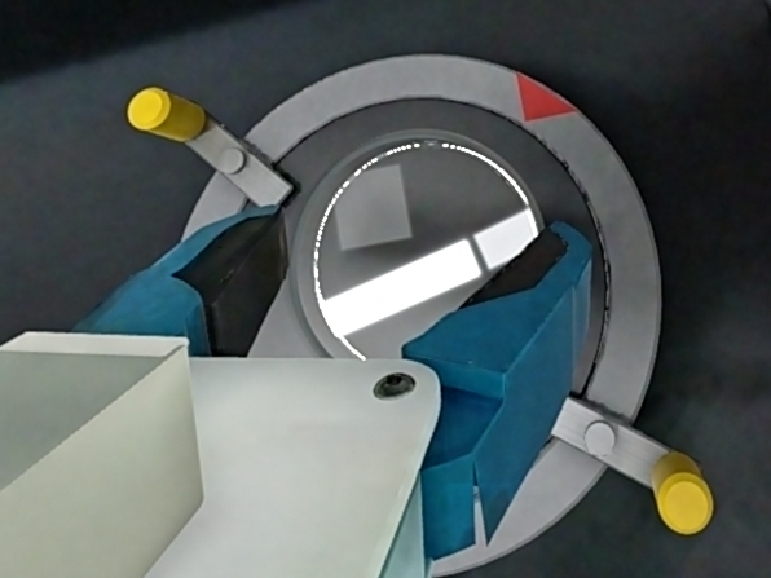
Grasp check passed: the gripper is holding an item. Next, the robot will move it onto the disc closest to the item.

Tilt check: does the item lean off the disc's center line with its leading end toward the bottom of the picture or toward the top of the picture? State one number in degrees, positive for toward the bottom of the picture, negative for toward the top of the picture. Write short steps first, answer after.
Leading end at (425, 257)
10 mm back along its center line: (416, 259)
If it were straight, that would be at (416, 256)
The difference has a component of 2.5 px toward the bottom of the picture
At about 2.84 px/mm, that's 2.5 / 2.84 = 0.9 mm
Its tail end leans asin(0.9 / 10) = 5° that way, so its leading end points toward the top of the picture
Final answer: -5

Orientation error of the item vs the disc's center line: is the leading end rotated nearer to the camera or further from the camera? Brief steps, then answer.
Leading end at (425, 257)
10 mm back along its center line: (416, 259)
If it were straight, that would be at (416, 256)
The difference has a component of 0.8 px further from the camera
At about 2.73 px/mm, that's 0.8 / 2.73 = 0.3 mm
Its tail end leans asin(0.3 / 10) = 2° that way, so its leading end points nearer to the camera
Final answer: Nearer

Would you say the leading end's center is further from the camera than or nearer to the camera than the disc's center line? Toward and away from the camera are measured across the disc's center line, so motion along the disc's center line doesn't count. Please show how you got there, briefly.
Leading end at (425, 257), disc at (407, 287)
Gap along the axis ≈ 27.7 mm
Pushed straight on, it lands at (445, 258)
Its miss has a component of 37.3 px nearer to the camera
Scale that way ≈ 2.3 px/mm
Offset = 37.3 / 2.3 = 16.2 mm
Final answer: Nearer
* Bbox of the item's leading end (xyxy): [312, 141, 542, 381]
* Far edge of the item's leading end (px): (312, 261)
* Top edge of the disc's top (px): (414, 97)
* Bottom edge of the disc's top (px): (399, 514)
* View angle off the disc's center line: 19°
